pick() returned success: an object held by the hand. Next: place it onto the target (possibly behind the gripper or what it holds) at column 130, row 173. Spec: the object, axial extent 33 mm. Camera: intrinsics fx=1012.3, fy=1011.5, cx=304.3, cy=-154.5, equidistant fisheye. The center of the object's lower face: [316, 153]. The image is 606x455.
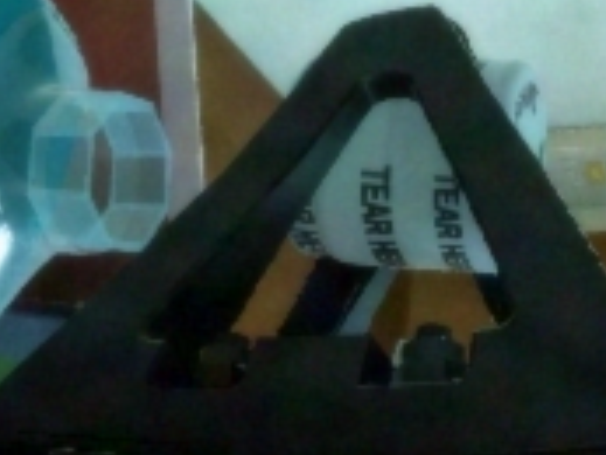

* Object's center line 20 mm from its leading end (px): [441, 162]
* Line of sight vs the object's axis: 66°
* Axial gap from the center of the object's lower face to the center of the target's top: 28.5 mm
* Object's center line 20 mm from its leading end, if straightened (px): [443, 149]
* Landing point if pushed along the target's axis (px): [156, 152]

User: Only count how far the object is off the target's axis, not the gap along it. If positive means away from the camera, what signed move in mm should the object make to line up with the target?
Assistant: -7.7 mm

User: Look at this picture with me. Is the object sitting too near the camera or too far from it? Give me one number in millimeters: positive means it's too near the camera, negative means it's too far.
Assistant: -7.7 mm

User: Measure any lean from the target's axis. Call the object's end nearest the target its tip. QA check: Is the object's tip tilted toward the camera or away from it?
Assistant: The tip is tilted 3° away from the camera.

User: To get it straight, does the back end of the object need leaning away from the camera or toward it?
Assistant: Away from the camera

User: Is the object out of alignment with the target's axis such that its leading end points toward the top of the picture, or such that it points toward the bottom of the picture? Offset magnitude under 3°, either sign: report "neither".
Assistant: Up

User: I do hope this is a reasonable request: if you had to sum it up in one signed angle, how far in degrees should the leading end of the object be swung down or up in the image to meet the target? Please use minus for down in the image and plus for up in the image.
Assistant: -5°
